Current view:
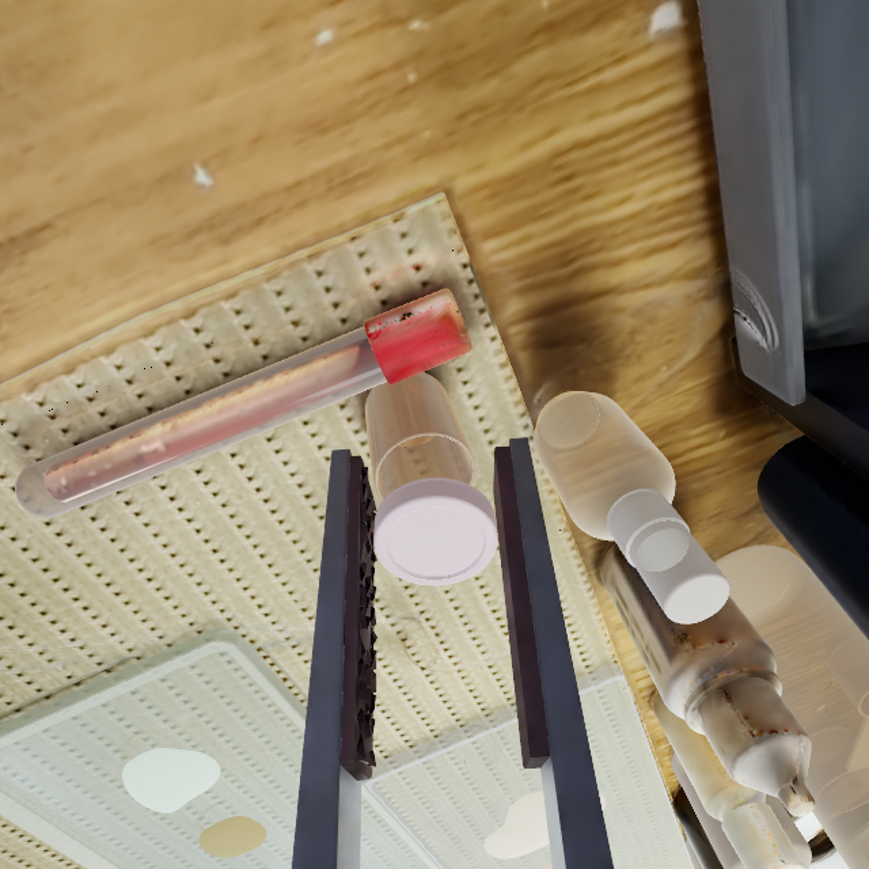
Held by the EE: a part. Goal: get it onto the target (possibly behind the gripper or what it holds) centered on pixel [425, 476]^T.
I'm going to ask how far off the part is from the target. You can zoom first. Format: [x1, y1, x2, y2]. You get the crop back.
[310, 400, 540, 630]
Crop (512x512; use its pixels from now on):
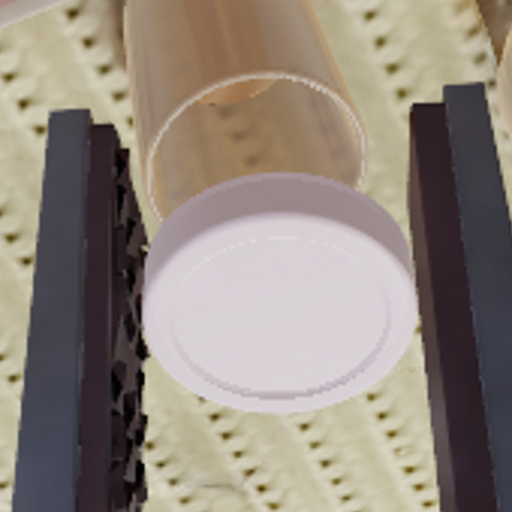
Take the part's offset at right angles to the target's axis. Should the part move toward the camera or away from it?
toward
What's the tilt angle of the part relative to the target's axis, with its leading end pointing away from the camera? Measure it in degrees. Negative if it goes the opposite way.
-3
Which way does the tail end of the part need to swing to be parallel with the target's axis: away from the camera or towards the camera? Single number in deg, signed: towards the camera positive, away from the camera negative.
3
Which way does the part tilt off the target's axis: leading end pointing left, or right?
Right
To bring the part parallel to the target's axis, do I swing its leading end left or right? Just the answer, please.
Left
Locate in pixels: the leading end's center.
(278, 275)
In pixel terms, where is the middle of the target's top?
(257, 170)
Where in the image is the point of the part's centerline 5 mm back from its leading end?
(279, 316)
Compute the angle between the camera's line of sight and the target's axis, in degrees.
35
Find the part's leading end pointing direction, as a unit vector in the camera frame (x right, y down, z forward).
[-0.01, -0.58, 0.82]
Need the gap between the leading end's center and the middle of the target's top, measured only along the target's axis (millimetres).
10.4
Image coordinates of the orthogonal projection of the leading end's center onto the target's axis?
(275, 237)
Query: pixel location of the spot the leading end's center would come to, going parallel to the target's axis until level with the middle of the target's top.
(259, 206)
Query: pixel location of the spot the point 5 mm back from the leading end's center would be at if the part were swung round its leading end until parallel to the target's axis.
(288, 312)
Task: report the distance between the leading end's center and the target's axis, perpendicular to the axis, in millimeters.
4.1
